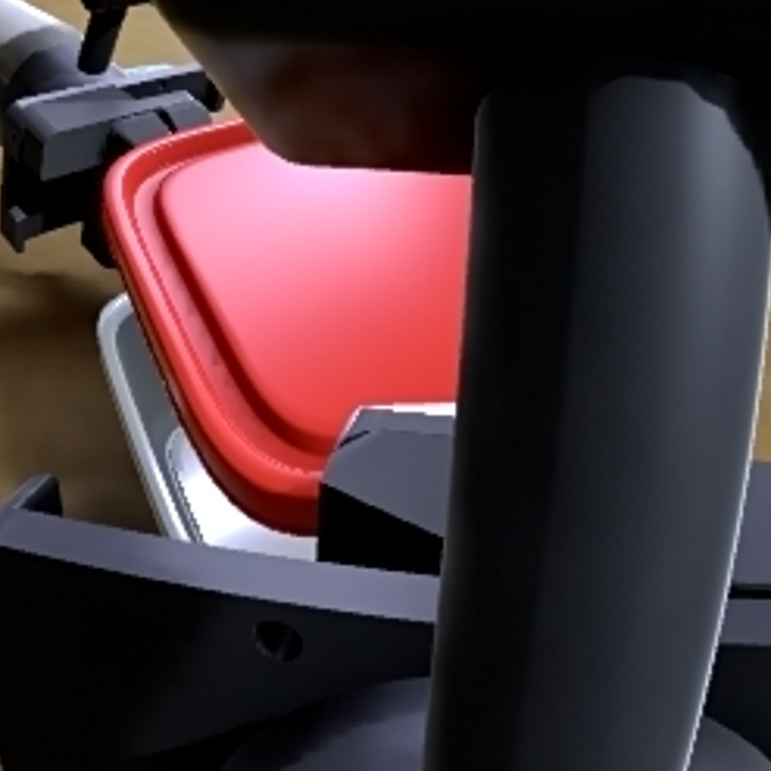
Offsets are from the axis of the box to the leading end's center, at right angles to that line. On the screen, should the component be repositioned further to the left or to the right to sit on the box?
It should be repositioned further to the left.

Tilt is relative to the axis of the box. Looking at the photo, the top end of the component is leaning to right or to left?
left

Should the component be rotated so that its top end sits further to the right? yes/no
yes

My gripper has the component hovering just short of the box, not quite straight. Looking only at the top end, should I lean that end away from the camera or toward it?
Away from the camera.

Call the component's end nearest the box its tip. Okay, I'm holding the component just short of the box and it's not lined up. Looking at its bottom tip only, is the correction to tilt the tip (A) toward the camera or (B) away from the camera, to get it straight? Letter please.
A

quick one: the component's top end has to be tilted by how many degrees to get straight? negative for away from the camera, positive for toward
-9°
